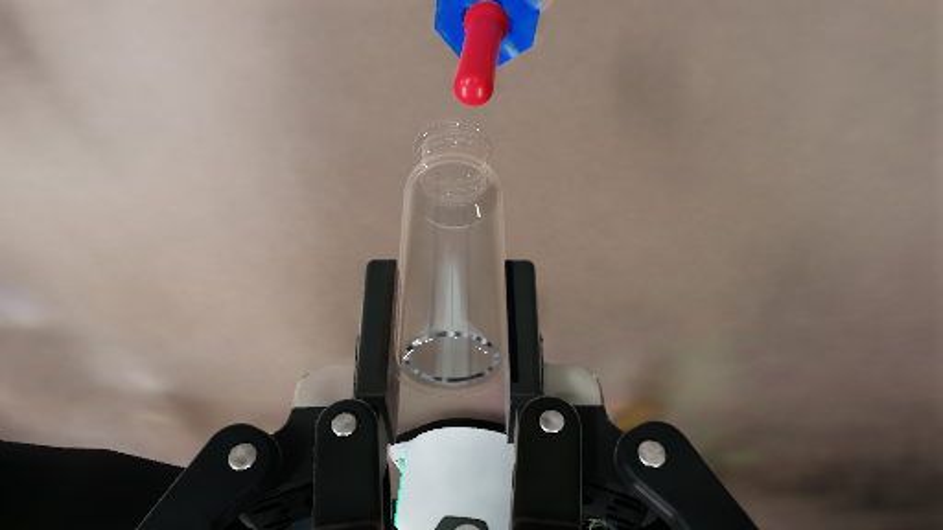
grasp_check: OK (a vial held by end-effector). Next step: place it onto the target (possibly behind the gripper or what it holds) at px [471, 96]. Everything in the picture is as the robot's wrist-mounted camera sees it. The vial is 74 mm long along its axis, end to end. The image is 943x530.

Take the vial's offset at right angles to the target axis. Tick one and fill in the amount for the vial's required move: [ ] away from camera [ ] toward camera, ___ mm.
Toward camera, 3.3 mm
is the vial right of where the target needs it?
no
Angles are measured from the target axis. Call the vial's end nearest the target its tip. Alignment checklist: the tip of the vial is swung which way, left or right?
left
